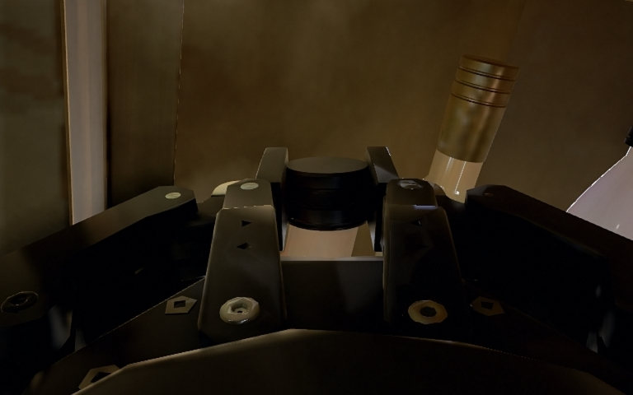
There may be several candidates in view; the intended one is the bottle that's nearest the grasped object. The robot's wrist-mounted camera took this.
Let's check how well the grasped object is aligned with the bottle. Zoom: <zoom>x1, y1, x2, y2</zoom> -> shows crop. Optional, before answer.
<zoom>240, 160, 410, 330</zoom>
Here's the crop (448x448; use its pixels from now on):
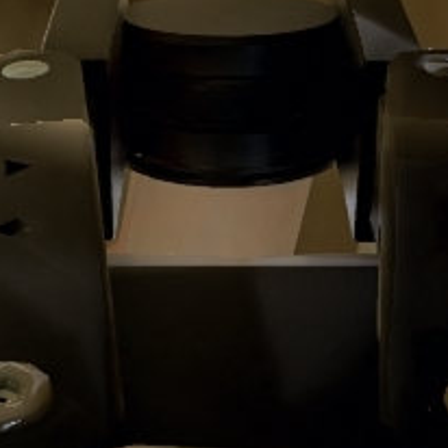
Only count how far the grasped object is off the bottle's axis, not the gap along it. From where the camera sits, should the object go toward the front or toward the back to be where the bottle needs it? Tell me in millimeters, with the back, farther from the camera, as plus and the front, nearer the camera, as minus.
+6.7 mm
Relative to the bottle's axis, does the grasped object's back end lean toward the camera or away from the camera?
away
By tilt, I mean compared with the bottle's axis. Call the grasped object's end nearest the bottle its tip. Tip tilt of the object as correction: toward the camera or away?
As correction, the tip should be tilted 7° away from the camera.
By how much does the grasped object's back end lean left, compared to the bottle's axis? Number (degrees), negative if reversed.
12
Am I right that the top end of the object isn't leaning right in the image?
Yes
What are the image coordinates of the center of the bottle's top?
[225, 155]
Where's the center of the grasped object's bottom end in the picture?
[229, 150]
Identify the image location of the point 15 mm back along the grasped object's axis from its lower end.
[228, 41]
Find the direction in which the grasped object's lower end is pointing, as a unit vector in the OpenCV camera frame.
[0.01, 0.96, 0.27]
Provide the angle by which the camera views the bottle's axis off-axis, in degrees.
64°
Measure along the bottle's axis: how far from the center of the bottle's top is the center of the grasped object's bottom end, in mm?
4.2 mm
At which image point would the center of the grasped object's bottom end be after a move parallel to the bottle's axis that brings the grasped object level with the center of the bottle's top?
[223, 178]
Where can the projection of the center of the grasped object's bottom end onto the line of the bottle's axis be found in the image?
[230, 129]
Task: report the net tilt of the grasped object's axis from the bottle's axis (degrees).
14°
